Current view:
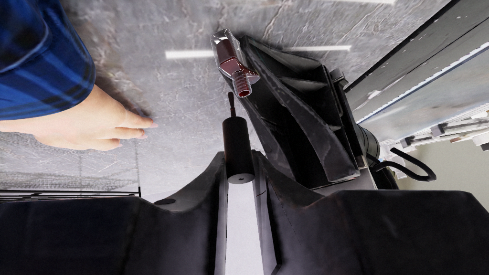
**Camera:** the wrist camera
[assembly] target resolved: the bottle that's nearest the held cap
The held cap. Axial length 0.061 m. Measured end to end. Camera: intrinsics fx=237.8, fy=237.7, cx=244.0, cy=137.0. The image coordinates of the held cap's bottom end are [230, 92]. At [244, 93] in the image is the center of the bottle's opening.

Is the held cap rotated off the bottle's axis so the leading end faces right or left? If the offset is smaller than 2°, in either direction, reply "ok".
right

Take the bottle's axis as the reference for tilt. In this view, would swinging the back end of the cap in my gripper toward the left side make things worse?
Yes

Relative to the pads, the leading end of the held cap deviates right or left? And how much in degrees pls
left, 4°

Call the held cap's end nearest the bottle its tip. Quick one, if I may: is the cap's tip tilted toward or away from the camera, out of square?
Away

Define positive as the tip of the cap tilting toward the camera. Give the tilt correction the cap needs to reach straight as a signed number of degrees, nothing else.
14

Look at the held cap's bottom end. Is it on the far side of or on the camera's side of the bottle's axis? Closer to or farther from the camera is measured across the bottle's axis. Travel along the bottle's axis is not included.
camera's side

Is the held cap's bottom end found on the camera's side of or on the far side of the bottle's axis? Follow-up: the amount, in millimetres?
camera's side, 8 mm

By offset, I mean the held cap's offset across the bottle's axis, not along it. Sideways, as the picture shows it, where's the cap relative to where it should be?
Too far left

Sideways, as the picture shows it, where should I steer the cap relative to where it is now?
Further right
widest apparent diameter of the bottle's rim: 11 px
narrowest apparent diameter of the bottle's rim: 5 px
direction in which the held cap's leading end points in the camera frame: [-0.12, -0.85, 0.52]
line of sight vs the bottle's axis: 63°
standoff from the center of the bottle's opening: 1 mm
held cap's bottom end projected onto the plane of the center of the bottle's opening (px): [230, 91]
